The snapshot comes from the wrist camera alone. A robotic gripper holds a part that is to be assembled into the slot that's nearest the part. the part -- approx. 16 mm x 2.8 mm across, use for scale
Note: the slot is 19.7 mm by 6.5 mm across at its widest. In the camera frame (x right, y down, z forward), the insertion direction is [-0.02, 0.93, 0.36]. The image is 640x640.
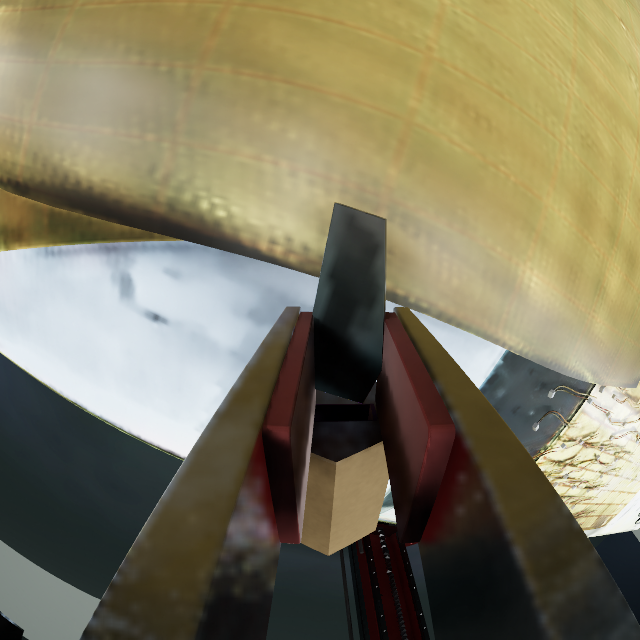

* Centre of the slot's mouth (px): [332, 412]
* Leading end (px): [345, 398]
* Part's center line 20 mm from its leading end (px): [350, 318]
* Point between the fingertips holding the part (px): [346, 358]
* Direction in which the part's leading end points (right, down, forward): [-0.02, 0.94, 0.35]
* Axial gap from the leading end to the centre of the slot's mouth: 5 mm
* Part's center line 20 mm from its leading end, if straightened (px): [350, 319]
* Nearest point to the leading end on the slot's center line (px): [332, 397]
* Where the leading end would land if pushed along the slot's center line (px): [343, 413]
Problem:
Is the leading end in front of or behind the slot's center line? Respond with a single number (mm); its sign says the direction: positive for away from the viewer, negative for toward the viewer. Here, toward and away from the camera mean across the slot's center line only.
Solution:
0
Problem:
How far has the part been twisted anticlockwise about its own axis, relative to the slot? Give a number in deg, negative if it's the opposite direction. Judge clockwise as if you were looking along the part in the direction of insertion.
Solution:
-17
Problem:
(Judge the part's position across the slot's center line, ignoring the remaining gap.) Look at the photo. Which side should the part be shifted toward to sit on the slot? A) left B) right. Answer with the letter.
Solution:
A
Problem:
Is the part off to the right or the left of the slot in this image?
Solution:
The right
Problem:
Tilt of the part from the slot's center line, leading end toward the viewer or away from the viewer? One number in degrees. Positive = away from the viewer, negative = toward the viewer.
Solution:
0
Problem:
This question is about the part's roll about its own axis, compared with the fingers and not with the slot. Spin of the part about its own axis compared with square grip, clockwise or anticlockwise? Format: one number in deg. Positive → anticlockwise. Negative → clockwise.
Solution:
-14
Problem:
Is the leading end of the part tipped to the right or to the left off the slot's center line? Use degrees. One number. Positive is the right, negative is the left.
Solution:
0
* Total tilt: 0°
